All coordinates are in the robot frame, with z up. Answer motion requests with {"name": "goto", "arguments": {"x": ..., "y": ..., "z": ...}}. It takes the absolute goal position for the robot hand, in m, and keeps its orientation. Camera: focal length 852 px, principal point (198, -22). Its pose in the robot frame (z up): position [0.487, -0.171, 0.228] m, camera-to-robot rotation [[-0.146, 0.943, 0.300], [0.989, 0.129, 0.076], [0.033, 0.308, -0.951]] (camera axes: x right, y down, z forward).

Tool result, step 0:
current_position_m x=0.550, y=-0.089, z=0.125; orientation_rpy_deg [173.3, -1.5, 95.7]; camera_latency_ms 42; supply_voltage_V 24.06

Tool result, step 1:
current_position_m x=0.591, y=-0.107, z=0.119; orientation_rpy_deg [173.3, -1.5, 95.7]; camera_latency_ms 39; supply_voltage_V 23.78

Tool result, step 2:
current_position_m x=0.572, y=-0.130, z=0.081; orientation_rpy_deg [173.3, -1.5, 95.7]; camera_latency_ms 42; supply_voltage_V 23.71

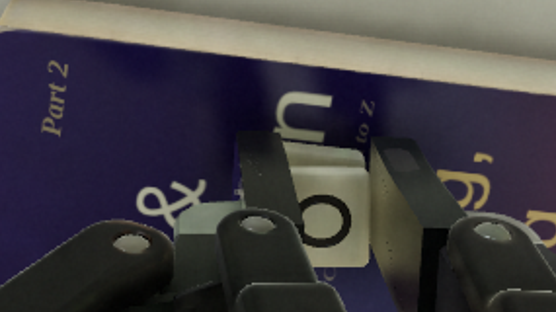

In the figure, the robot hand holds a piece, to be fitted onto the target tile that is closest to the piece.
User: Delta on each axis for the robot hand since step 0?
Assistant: x=0.022, y=-0.041, z=-0.044
